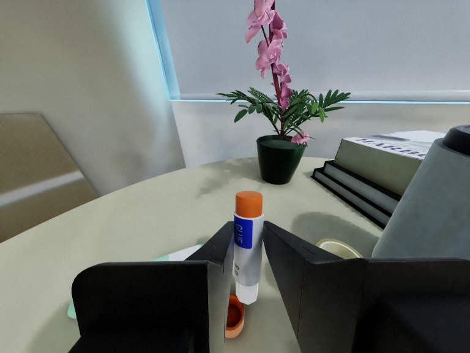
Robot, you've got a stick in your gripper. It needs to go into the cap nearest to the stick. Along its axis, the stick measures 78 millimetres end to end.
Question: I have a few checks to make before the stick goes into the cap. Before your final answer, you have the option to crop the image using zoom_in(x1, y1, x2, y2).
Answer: zoom_in(180, 203, 330, 353)
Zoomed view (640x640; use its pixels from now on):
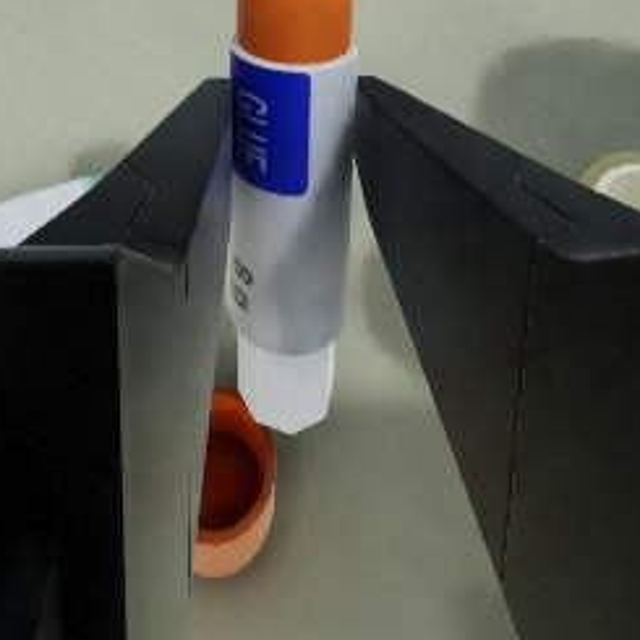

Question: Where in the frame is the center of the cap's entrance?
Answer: (214, 457)

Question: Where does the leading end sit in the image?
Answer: (285, 385)

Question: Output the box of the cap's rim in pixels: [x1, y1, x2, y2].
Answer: [161, 393, 266, 531]

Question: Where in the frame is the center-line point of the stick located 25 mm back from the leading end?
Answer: (288, 260)

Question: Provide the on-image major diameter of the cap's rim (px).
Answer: 138

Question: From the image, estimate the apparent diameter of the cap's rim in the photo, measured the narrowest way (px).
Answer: 105

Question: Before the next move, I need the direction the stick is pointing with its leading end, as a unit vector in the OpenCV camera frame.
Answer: [-0.01, 0.99, 0.16]

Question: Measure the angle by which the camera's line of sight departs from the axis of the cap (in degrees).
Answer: 17

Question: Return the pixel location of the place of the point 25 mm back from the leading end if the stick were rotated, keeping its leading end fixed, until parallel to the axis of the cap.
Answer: (290, 314)

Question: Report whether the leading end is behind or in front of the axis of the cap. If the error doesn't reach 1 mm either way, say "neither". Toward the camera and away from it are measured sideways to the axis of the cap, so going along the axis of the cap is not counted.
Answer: Behind

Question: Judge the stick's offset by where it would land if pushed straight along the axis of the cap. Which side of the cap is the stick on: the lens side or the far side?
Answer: the far side

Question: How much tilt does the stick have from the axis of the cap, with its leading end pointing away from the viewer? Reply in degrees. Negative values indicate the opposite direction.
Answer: -22

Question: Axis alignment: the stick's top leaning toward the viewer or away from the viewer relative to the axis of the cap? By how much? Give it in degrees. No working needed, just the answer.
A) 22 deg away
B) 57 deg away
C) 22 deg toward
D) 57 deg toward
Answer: A

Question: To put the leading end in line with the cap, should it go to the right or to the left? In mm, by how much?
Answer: 12.5 mm left

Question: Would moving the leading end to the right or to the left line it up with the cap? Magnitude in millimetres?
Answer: 12.5 mm left

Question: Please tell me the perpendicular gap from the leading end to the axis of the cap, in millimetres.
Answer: 14.7
